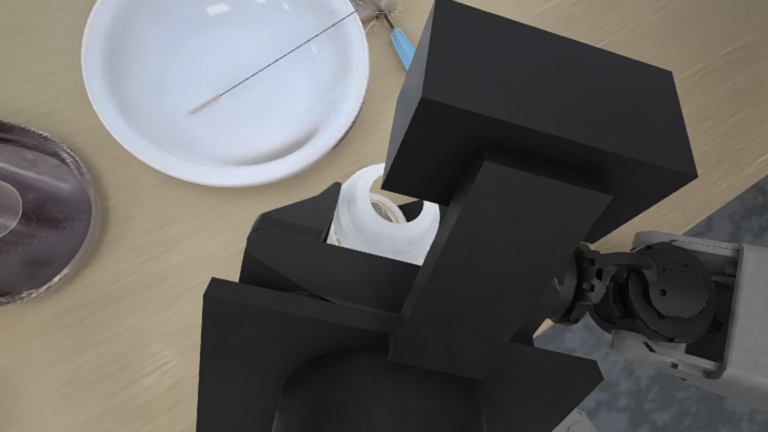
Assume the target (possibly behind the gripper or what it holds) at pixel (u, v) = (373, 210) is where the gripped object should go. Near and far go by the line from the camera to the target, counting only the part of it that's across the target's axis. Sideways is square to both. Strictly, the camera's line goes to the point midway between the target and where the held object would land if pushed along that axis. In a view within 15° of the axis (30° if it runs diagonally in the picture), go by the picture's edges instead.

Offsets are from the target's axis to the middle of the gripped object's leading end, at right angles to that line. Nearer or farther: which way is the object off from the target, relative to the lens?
Nearer
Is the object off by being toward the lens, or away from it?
Toward the lens, 1.4 mm.
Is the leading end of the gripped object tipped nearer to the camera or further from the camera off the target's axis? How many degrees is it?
Nearer, 10°
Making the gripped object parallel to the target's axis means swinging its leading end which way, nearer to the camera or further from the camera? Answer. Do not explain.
Further
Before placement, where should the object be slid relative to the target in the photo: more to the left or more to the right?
It should be slid more to the left.
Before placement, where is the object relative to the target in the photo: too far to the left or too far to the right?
It's too far to the right.
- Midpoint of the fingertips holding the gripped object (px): [390, 204]
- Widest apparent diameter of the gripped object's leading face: 107 px
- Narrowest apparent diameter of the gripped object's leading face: 95 px
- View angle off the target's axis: 17°
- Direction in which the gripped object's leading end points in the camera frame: [-0.22, 0.39, 0.89]
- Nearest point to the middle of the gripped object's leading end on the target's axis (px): [374, 208]
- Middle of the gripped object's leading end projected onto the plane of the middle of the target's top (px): [383, 220]
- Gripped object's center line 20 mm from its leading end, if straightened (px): [392, 207]
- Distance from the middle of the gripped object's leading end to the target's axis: 7.0 mm
